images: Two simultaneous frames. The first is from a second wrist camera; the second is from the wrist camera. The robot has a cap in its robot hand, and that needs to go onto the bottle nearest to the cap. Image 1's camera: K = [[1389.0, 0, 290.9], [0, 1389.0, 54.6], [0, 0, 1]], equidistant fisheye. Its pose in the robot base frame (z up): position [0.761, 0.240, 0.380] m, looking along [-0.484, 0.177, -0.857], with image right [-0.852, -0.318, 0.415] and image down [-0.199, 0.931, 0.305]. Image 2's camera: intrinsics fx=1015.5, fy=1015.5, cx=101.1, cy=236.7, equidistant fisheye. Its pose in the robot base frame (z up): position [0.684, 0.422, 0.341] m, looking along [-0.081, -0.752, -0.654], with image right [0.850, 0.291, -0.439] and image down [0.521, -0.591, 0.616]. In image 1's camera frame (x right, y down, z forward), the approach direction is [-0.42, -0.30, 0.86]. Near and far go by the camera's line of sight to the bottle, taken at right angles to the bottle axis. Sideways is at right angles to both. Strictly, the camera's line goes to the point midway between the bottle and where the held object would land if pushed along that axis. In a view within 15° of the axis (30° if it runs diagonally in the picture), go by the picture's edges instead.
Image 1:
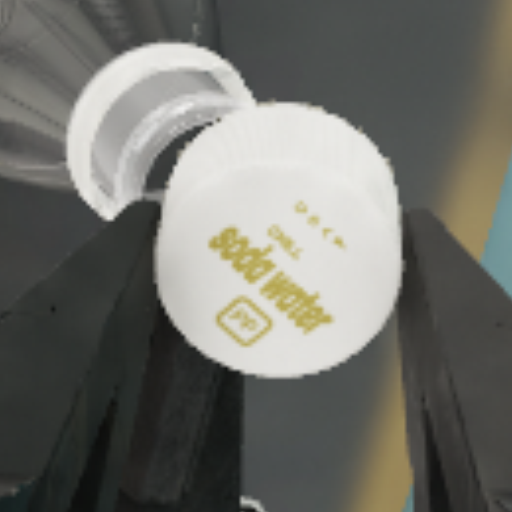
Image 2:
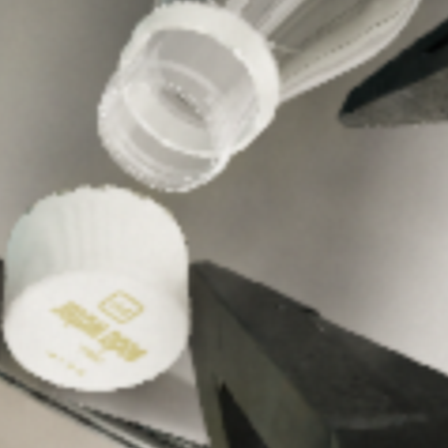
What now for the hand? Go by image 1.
Swing the cap's rear end 20° right and 17° away from the camera, pivoting on its leading end. Shift the cap 5.0 mm left and 6.0 mm away from the camera. Then push it straight on.
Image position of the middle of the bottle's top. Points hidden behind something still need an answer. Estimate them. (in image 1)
[211, 190]
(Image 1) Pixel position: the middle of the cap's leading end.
[281, 209]
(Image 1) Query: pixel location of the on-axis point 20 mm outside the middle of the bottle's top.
[266, 247]
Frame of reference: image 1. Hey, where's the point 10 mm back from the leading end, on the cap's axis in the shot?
[279, 244]
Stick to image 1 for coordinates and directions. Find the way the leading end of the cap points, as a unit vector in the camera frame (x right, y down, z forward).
[0.02, -0.33, 0.94]
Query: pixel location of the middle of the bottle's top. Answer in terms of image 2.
[157, 136]
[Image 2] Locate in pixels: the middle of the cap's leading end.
[96, 254]
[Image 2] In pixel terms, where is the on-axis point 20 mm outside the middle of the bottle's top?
[109, 202]
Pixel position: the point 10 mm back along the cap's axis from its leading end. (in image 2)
[96, 296]
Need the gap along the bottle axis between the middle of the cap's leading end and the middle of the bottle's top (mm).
24.8 mm
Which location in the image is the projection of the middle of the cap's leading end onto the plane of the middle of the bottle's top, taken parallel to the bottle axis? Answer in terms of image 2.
[155, 170]
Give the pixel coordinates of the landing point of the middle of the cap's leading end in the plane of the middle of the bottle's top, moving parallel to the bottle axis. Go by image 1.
[212, 141]
